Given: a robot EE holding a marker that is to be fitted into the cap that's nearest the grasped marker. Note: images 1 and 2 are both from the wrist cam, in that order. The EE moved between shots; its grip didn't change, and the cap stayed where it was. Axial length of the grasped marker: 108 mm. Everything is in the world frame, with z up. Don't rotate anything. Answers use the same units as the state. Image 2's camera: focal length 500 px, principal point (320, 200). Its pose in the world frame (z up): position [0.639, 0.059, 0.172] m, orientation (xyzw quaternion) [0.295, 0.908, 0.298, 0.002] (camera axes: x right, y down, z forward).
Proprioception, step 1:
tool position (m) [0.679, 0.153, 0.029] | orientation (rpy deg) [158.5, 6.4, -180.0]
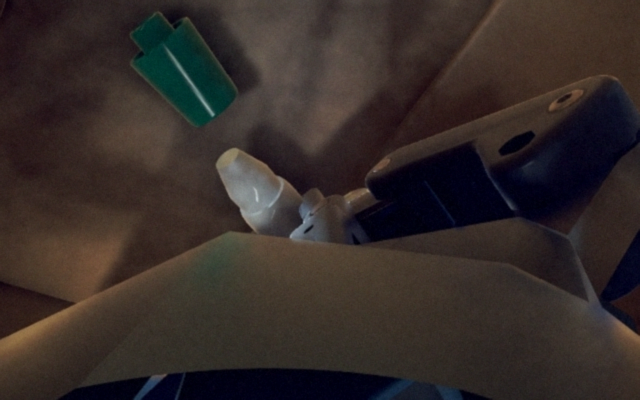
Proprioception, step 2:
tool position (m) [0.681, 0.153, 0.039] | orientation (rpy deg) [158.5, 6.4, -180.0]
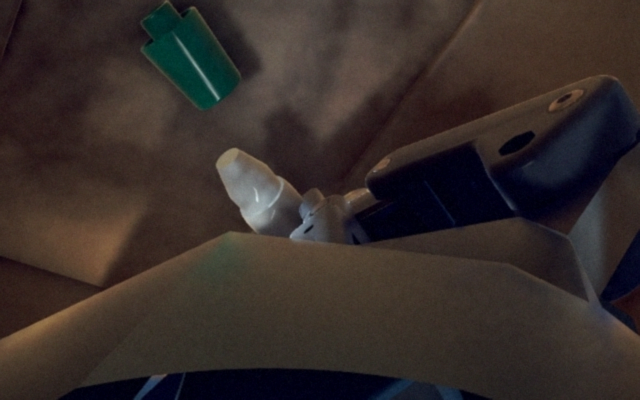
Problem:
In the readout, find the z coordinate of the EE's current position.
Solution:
0.039 m
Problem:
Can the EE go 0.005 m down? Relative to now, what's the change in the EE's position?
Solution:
[0.000, 0.000, -0.005]
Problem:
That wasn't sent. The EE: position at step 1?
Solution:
[0.679, 0.153, 0.029]
